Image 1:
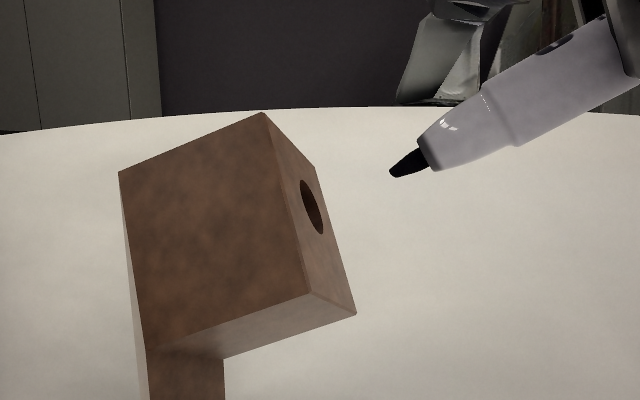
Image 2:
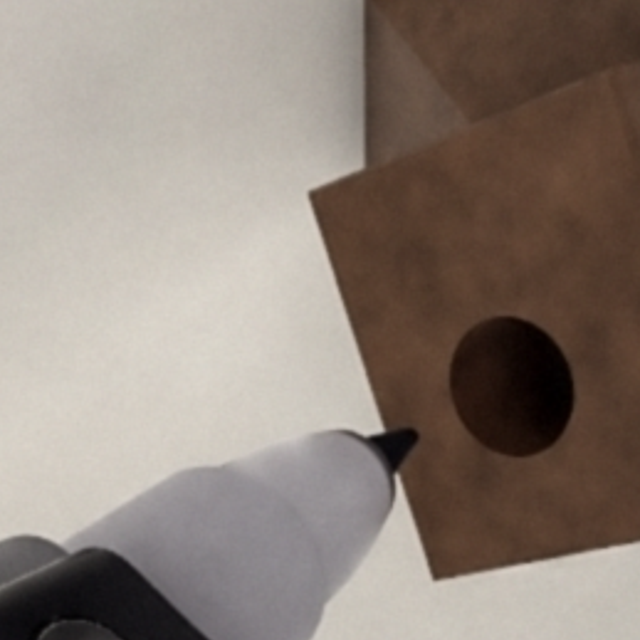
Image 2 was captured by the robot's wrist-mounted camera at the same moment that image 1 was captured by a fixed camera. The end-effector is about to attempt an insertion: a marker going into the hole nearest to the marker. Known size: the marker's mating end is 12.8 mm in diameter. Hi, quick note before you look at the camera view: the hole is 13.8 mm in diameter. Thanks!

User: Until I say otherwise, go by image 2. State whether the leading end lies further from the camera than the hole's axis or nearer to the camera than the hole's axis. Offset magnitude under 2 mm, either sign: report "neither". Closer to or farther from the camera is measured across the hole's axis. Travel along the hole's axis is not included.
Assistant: neither
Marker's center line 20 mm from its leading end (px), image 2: (281, 530)
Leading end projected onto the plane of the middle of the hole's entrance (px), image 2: (514, 391)
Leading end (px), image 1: (391, 174)
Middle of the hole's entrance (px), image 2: (510, 387)
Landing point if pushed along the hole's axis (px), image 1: (310, 205)
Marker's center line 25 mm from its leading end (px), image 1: (491, 120)
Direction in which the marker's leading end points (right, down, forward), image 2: [0.46, -0.42, 0.78]
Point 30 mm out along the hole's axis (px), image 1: (432, 161)
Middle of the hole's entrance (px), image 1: (311, 207)
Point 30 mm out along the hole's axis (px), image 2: (329, 467)
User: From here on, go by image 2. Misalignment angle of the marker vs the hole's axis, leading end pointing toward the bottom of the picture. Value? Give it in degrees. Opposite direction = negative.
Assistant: -7
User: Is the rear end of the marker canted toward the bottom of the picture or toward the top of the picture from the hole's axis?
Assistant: Down
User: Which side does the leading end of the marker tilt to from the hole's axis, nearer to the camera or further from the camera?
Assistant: Further
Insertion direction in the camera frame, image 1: [-0.92, 0.35, 0.20]
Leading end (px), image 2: (398, 442)
